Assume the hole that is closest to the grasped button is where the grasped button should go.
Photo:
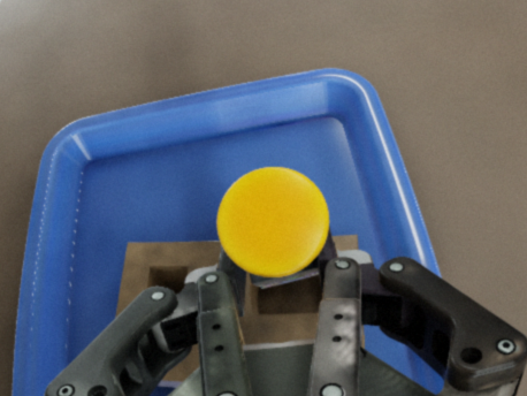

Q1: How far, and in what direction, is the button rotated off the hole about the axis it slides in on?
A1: 13 degrees counterclockwise

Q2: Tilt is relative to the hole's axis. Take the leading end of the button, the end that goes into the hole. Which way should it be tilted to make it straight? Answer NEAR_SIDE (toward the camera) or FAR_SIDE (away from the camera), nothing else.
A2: NEAR_SIDE

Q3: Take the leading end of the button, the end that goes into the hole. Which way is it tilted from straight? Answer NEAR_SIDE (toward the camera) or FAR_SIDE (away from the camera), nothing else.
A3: FAR_SIDE

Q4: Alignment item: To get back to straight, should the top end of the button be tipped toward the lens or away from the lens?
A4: The top end should be tipped 15° away from the lens.

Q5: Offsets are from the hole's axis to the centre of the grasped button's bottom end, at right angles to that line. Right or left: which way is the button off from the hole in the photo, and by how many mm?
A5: Right, 4.4 mm

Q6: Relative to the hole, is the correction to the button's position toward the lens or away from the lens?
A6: Toward the lens

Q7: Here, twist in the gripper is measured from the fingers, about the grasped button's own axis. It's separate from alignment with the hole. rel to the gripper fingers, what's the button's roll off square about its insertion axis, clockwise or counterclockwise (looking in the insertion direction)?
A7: counterclockwise
